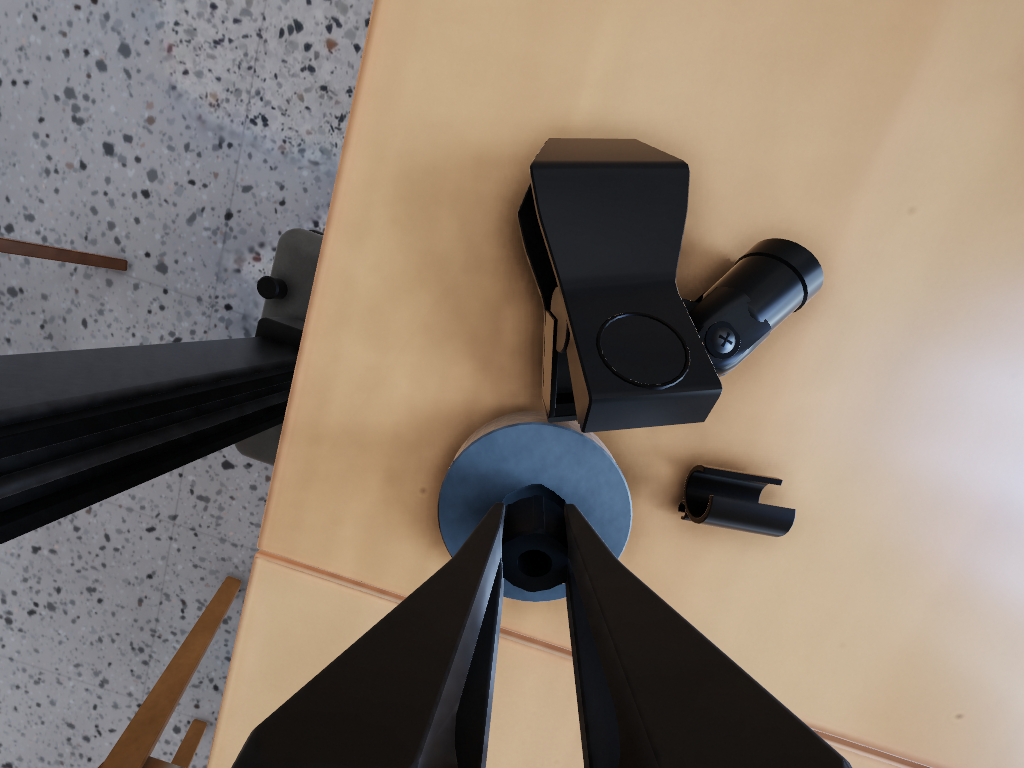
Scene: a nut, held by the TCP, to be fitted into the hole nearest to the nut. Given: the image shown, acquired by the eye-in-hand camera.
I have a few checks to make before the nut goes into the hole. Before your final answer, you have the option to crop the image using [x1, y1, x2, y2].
[460, 450, 610, 600]
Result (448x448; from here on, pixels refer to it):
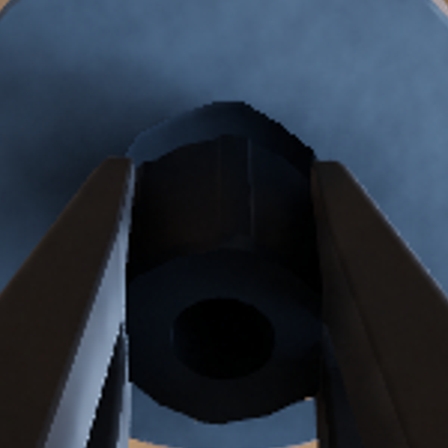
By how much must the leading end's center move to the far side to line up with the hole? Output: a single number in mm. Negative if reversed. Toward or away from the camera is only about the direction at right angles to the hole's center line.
1.9
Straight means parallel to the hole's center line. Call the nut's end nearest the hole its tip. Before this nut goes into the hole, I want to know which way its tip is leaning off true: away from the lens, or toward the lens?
Toward the lens
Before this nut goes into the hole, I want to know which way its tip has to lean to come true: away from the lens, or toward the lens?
Away from the lens
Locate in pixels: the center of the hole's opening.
[220, 200]
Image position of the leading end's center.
[222, 217]
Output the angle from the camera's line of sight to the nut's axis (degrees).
40°
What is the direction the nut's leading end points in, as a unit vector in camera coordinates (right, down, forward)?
[0.05, -0.34, 0.94]
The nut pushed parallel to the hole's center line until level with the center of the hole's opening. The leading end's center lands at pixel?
[221, 183]
